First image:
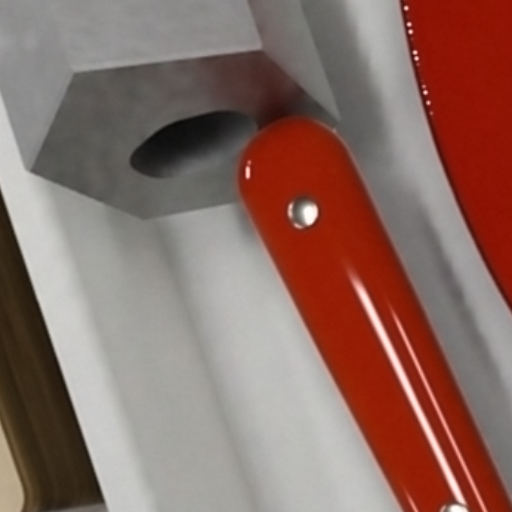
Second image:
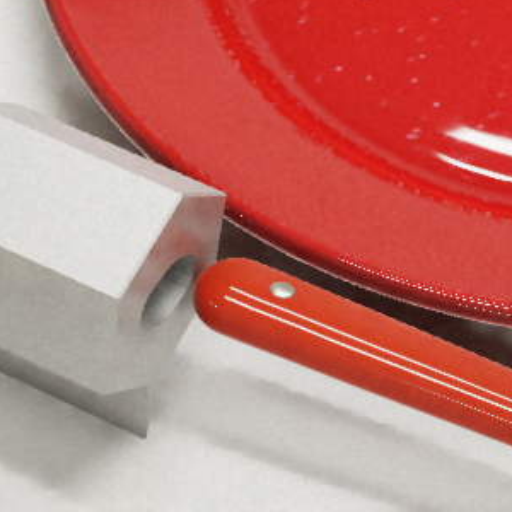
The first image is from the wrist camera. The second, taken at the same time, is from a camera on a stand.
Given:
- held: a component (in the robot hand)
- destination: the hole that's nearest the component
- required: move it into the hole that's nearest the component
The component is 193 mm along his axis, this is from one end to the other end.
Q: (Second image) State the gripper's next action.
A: Tilt the component's tail end 2.2 degrees down in the image and 6.0 degrees towards the camera, pivoting on its leading end. Shift the component 4.3 mm down in the image and 11.2 mm towards the camera. Then push it straight in.
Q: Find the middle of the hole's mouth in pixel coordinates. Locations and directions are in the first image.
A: (194, 146)
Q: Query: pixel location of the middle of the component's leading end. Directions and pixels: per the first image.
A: (272, 128)
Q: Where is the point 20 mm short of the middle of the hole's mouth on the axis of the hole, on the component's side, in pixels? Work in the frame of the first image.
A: (235, 266)
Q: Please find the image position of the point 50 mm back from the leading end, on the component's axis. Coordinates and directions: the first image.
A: (411, 414)
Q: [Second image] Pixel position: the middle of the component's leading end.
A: (196, 280)
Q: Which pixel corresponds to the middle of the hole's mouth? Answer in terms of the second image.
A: (168, 293)
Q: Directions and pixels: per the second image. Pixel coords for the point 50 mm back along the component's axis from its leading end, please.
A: (436, 376)
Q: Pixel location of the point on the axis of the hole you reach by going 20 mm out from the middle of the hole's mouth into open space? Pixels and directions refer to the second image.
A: (261, 334)
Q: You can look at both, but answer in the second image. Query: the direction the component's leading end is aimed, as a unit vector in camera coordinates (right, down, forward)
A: [-0.93, -0.36, 0.12]
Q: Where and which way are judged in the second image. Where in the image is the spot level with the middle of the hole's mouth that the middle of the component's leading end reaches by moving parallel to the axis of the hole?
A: (195, 280)
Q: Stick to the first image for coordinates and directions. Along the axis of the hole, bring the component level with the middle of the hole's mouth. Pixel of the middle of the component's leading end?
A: (271, 125)
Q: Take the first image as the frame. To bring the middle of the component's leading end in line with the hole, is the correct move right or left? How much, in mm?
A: Left, 11.9 mm
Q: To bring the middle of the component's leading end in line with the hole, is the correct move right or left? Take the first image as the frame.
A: Left
